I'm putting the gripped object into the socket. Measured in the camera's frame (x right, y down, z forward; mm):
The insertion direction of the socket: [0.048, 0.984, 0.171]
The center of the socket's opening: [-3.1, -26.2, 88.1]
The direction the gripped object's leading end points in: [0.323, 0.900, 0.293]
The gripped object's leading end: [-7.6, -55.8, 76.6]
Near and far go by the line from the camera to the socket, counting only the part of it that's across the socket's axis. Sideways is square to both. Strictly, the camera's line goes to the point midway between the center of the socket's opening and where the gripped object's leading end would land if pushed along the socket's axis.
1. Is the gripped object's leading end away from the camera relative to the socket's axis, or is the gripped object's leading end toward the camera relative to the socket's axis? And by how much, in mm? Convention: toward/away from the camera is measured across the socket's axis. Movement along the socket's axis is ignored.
toward, 6.0 mm
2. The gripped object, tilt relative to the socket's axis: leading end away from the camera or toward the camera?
away
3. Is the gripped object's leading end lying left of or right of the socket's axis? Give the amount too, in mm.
left, 3.3 mm
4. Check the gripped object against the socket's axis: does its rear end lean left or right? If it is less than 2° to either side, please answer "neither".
left
